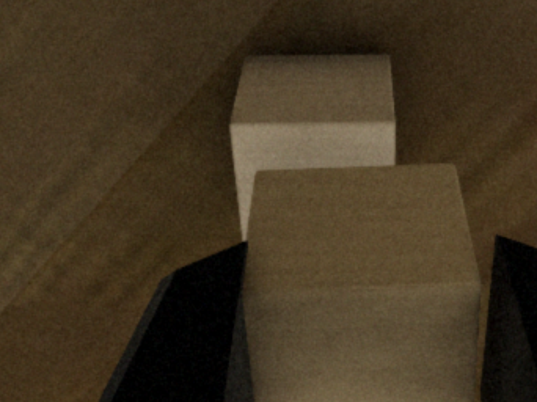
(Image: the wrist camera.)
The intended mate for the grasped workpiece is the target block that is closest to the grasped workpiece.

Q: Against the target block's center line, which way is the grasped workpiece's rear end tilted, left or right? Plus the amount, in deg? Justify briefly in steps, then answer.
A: Leading end at [358, 246]
20 mm back along its center line: [361, 335]
If it were straight, that would be at [359, 337]
The difference has a component of 2.4 px right
At about 7.67 px/mm, that's 2.4 / 7.67 = 0.3 mm
Its rear end leans asin(0.3 / 20) = 1° that way, so its leading end points left
Answer: 1° right
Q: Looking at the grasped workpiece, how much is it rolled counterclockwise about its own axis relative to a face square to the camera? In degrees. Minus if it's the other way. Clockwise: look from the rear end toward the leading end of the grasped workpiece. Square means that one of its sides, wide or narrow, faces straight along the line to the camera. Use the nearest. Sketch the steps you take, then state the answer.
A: Across its leading end, its midline runs from [263, 249] to [452, 242]
Square to the camera, that would run from [263, 249] to [452, 242]
So it's rolled about 0°
Answer: 0
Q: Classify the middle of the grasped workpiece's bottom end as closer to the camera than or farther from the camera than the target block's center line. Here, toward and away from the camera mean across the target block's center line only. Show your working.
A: Leading end at [358, 246], target block at [315, 193]
Gap along the axis ≈ 26.0 mm
Pushed straight on, it lands at [357, 156]
Its miss has a component of 38.4 px closer to the camera
Scale that way ≈ 4.87 px/mm
Offset = 38.4 / 4.87 = 7.9 mm
Answer: Closer
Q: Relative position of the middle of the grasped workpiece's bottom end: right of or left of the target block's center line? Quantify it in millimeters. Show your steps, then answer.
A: Leading end at [358, 246], target block at [315, 193]
Gap along the axis ≈ 26.0 mm
Pushed straight on, it lands at [357, 156]
Its miss has a component of 40.6 px right
Scale that way ≈ 5.73 px/mm
Offset = 40.6 / 5.73 = 7.1 mm
Answer: 7.1 mm right
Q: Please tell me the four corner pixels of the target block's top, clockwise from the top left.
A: [227, 124], [396, 121], [394, 255], [243, 258]
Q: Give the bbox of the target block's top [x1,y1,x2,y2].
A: [227, 121, 396, 258]
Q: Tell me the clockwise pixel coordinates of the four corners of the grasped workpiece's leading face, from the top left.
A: [254, 168], [455, 160], [449, 314], [272, 321]
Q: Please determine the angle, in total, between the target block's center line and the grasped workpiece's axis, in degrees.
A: 1
